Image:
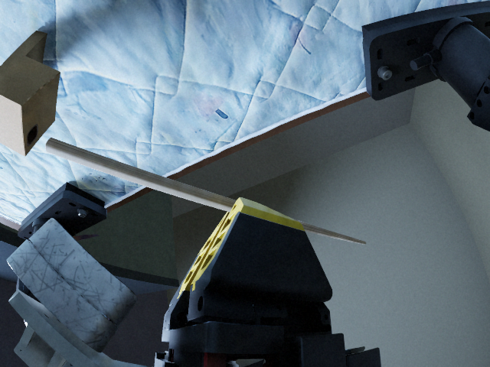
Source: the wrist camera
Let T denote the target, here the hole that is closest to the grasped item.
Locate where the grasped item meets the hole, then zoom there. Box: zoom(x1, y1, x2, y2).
zoom(0, 90, 100, 190)
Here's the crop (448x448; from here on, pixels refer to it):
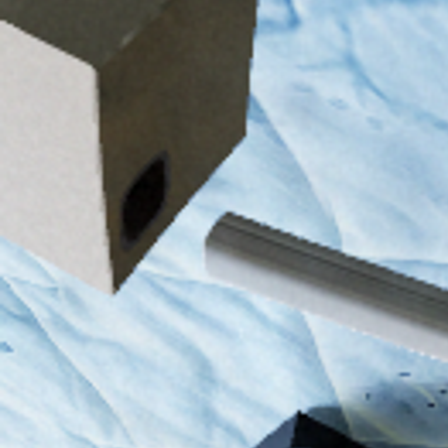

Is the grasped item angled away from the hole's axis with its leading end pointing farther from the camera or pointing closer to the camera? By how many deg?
Farther, 3.4 degrees

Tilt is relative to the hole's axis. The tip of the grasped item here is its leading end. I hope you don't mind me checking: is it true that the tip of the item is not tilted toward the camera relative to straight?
Yes

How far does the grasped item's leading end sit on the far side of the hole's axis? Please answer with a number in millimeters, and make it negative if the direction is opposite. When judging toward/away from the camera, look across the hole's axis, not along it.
-4.4

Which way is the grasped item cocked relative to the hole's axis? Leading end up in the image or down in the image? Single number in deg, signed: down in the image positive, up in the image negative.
+5.5

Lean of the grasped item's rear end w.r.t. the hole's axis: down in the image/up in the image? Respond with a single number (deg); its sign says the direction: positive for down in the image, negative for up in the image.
-5.5
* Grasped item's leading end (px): (214, 242)
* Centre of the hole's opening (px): (144, 200)
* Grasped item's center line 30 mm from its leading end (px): (417, 315)
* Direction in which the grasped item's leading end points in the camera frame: [-0.88, -0.30, -0.37]
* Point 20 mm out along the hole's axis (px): (261, 260)
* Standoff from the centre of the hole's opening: 14.3 mm
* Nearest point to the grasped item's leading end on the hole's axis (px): (227, 242)
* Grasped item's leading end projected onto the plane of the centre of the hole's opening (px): (130, 198)
